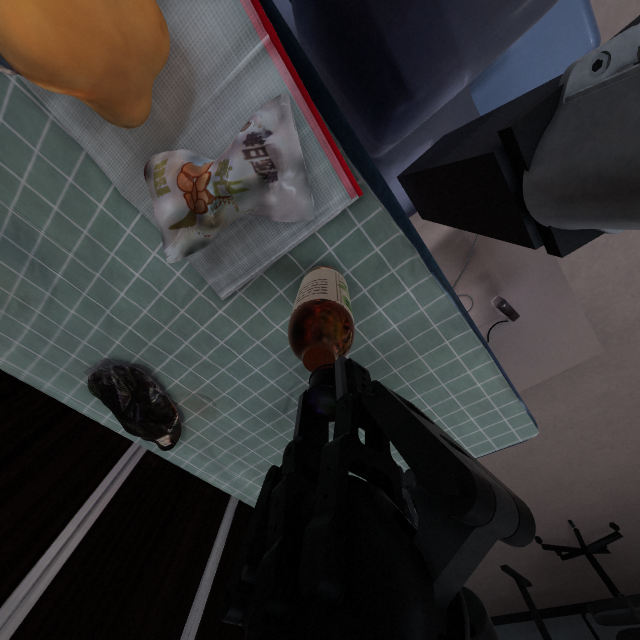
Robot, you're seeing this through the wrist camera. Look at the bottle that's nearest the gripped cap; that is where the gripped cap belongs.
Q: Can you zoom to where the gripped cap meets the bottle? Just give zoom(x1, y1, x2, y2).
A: zoom(290, 330, 390, 430)
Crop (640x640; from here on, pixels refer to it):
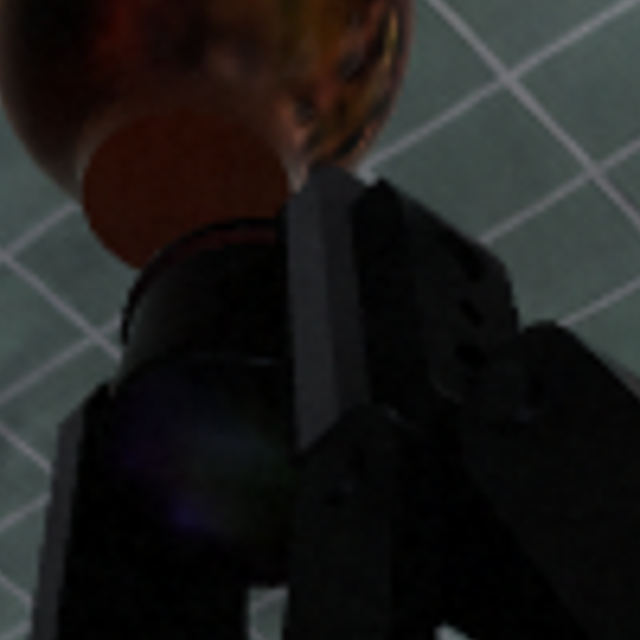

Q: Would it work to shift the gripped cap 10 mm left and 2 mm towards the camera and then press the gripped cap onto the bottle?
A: No. Tilt the gripped cap's back end 8° right and 6° away from the camera, pivoting on its leading end. Then make that move, and push it straight on.
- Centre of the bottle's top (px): x=186, y=199
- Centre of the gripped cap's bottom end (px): x=271, y=344
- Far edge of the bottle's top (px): x=185, y=281
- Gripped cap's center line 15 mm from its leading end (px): x=251, y=436
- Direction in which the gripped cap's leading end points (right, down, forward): [0.18, -0.38, 0.91]
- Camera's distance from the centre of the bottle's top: 18.8 cm
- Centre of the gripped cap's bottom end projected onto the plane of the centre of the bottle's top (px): x=269, y=214
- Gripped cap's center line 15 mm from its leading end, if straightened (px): x=272, y=449
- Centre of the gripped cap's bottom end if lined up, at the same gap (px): x=178, y=327
